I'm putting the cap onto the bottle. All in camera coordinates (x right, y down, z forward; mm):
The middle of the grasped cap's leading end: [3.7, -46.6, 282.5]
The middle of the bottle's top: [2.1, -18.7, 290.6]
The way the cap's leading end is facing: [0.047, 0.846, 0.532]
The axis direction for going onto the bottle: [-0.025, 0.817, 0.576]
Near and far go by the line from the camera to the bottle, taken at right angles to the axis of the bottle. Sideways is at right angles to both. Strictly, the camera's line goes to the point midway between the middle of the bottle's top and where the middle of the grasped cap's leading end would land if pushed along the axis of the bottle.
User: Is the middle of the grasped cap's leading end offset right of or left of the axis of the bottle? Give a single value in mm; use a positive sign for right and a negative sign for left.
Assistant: +0.7
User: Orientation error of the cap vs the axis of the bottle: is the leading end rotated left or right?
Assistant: right
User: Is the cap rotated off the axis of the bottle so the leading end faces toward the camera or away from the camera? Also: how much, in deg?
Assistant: toward, 3°
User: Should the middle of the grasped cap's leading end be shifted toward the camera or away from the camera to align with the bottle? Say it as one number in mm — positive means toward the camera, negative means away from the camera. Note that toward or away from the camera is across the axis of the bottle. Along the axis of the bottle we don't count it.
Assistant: +9.5
